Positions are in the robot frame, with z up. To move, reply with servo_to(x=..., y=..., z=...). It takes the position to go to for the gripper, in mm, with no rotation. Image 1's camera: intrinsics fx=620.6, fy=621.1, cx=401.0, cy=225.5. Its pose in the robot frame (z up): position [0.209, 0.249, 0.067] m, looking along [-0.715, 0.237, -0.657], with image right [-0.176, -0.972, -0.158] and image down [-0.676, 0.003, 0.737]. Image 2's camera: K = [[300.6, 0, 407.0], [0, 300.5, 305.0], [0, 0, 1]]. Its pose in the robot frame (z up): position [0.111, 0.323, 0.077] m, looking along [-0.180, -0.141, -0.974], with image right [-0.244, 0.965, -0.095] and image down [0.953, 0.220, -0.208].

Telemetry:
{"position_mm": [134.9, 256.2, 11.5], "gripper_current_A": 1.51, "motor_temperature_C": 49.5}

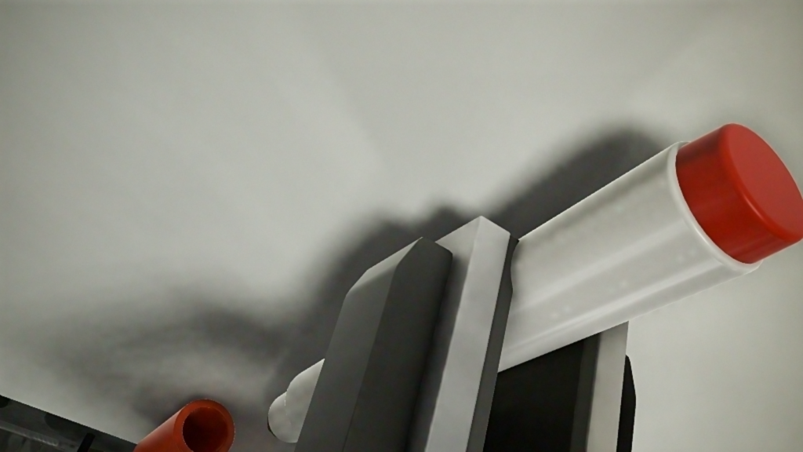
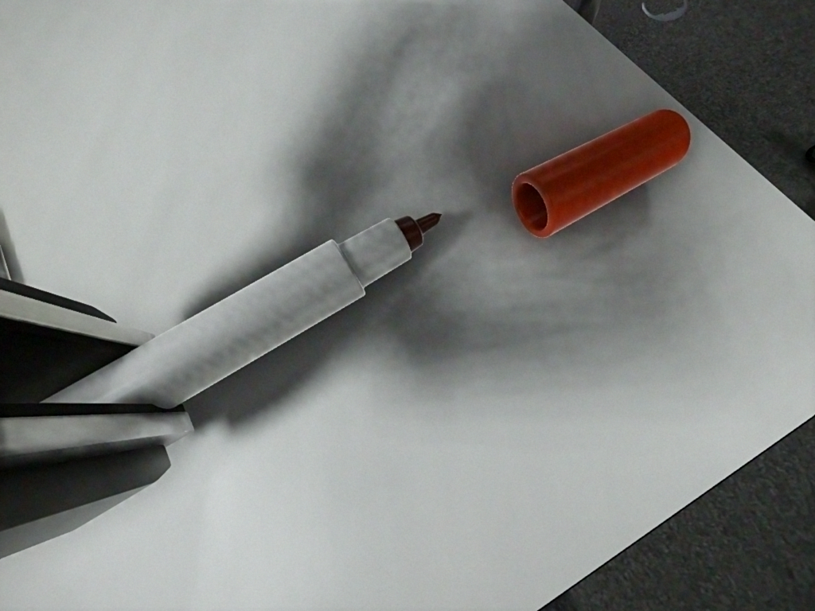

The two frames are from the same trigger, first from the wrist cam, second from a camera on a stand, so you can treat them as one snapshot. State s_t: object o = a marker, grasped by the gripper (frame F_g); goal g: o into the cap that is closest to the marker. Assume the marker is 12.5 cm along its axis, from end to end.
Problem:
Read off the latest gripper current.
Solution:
1.51 A

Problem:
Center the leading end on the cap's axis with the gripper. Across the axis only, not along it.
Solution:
servo_to(x=141.5, y=261.9, z=10.7)

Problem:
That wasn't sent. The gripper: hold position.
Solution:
servo_to(x=134.9, y=256.2, z=11.5)
